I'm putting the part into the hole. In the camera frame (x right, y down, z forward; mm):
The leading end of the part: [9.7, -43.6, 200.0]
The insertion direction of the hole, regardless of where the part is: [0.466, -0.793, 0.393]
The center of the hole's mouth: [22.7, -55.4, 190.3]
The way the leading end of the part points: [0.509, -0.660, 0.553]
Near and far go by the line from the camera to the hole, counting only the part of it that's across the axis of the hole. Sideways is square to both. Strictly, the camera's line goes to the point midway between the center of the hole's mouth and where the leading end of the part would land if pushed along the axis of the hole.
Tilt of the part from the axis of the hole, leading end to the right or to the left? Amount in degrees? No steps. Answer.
7 deg right
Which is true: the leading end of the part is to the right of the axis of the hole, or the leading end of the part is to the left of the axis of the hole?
left
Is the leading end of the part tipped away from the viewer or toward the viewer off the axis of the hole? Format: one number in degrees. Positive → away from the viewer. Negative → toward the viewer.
10
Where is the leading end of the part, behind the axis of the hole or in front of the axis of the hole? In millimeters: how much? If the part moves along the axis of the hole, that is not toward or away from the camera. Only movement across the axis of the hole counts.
15.8 mm behind
